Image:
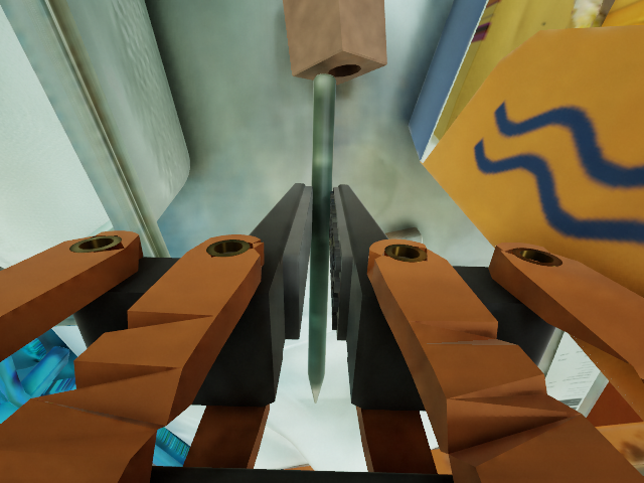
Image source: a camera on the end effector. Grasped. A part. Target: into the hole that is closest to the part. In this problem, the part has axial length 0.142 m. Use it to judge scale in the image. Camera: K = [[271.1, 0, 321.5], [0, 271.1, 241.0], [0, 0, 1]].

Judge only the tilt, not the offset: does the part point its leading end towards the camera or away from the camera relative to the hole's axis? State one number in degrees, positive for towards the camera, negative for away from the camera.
-2

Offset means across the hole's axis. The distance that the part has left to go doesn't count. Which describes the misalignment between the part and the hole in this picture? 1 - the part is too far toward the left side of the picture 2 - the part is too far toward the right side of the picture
1

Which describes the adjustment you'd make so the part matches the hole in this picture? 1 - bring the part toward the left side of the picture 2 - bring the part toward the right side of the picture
2

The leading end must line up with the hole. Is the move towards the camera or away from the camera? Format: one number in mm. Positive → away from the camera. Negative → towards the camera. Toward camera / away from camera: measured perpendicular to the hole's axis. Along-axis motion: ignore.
9.3

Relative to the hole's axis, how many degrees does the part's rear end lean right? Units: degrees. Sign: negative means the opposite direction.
-8

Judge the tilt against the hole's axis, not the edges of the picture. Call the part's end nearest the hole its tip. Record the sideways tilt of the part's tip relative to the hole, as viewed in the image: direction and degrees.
Right, 8°
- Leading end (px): (324, 77)
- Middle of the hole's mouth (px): (344, 71)
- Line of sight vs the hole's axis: 73°
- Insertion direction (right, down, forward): [-0.11, -0.96, -0.25]
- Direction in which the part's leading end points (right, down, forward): [0.03, -0.97, -0.23]
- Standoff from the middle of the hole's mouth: 3.8 mm
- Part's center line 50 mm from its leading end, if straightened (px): (338, 212)
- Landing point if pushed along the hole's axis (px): (323, 65)
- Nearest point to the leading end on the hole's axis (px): (345, 81)
